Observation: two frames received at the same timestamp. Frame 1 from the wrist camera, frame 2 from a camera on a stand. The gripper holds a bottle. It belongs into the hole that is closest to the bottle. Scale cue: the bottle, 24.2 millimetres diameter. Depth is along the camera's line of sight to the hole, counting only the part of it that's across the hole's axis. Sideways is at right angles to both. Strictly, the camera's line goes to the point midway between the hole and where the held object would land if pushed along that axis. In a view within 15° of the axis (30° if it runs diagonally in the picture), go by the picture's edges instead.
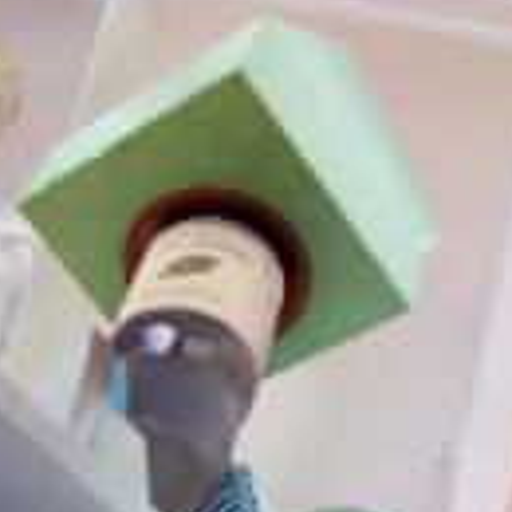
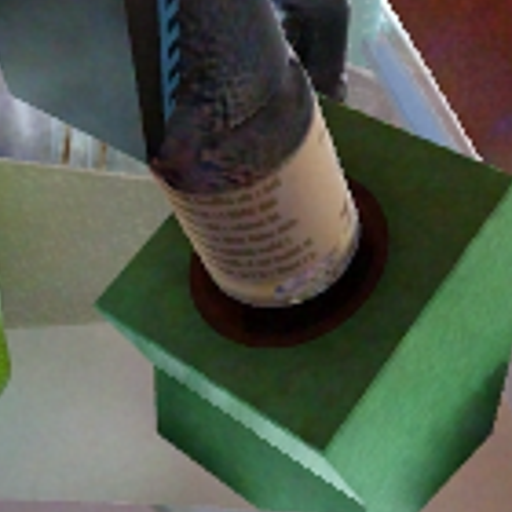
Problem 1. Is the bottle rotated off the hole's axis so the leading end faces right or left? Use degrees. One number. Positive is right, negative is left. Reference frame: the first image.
-1

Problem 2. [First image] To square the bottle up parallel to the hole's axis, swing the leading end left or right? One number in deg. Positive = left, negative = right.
-1

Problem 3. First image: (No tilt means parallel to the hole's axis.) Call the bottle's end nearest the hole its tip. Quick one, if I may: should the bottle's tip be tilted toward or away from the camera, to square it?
Toward

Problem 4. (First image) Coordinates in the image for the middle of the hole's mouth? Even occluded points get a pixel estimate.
(216, 272)

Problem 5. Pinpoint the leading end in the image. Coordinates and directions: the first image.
(213, 279)

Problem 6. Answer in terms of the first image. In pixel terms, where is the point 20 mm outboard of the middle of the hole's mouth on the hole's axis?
(191, 337)

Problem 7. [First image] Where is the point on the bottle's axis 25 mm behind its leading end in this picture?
(186, 354)

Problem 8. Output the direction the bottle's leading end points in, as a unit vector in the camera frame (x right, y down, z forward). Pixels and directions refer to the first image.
[0.20, -0.36, 0.91]

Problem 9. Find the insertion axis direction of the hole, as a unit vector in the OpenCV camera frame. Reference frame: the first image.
[0.24, -0.43, 0.87]

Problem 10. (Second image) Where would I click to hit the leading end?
(283, 242)

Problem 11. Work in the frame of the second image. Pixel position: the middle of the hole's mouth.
(287, 253)

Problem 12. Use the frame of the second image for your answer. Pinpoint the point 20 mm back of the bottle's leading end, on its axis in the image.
(248, 166)

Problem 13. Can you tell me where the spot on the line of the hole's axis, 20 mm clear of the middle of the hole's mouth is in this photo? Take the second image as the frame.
(241, 179)

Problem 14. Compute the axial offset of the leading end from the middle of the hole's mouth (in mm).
3.1

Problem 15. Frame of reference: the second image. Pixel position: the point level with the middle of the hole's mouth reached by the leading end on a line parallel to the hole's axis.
(290, 252)

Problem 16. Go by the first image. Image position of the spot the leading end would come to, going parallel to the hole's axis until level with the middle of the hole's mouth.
(216, 270)
